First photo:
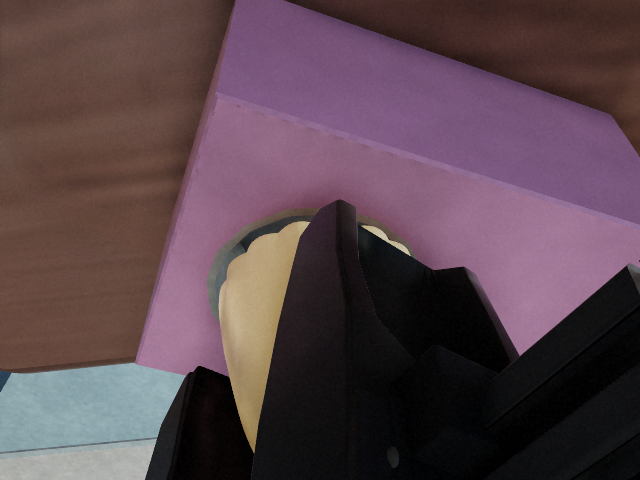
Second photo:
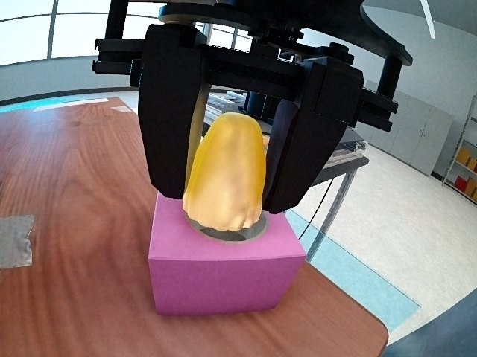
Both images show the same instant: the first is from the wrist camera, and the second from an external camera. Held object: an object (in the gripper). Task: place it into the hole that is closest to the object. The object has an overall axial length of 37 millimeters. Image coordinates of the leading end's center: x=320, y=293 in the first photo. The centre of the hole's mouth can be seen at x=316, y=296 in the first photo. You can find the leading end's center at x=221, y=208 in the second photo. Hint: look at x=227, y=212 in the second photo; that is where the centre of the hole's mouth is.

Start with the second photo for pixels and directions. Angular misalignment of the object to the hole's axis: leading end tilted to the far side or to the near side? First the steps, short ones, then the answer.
If it were straight, the object would be seen about 54° from end-on
It's seen about 59° from end-on
Its back end leans 59 - 54 = 5° to the far side, so its leading end points to the near side
Final answer: Near side
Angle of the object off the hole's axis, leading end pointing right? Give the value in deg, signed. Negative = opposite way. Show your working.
Leading end at x=221, y=208
30 mm back along its center line: x=236, y=134
If it were straight, that would be at x=236, y=135
The difference has a component of 0.0 px right
At about 2.96 px/mm, that's 0.0 / 2.96 = 0.0 mm
Its back end leans asin(0.0 / 30) = 0° that way
Final answer: 0
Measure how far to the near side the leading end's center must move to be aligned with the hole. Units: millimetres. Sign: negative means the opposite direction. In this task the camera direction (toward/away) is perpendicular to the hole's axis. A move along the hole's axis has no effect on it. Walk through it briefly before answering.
The second photo: leading end at x=221, y=208, hole at x=227, y=212
The first photo: leading end at x=320, y=293, hole at x=316, y=296
Let g be the gap along the axis, d the offset away from the second photo's camera, and s the offset to the right in the second photo
s ≈ -2.7 mm
In the second photo it looks 1.3 mm out along the axis: 0.8 g + 0.6 d + 0.01 s = 1.3
In the first photo it looks 0.7 mm across the axis (right is positive): 0.81 d - 0.58 s = 0.7
Solving: g = 2.5 mm, d = -1.1 mm
Final answer: -1.1
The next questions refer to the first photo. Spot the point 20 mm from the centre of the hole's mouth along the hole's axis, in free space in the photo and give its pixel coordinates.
x=317, y=394
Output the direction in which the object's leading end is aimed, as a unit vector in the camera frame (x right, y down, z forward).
[-0.08, -0.65, 0.75]
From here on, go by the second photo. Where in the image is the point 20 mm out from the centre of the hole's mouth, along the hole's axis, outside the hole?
x=237, y=169
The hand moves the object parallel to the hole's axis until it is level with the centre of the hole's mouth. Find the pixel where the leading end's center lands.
x=220, y=213
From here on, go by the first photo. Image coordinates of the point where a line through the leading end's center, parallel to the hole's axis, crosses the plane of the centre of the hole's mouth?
x=320, y=283
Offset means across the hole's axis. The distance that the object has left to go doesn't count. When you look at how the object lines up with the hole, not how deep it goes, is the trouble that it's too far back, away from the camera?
No
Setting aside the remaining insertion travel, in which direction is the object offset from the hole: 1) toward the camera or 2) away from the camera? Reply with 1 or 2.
1
